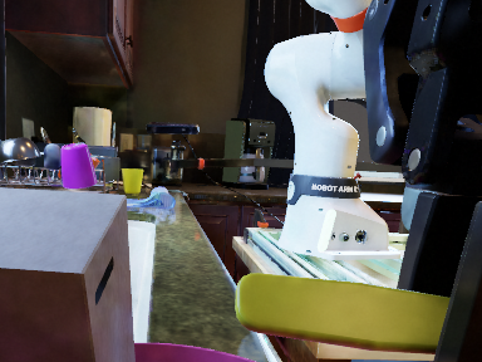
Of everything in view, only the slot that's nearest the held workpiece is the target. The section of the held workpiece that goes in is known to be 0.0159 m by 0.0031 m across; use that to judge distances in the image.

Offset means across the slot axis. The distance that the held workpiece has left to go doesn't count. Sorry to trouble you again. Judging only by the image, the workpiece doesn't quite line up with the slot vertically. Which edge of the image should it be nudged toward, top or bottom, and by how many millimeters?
Top, 2.4 mm
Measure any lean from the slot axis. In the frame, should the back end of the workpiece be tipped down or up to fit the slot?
up
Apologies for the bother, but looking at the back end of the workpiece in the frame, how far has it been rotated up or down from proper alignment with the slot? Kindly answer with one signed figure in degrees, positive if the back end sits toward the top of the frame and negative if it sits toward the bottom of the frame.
-3°
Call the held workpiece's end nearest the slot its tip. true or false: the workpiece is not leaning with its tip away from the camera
true
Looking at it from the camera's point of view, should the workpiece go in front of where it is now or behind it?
behind
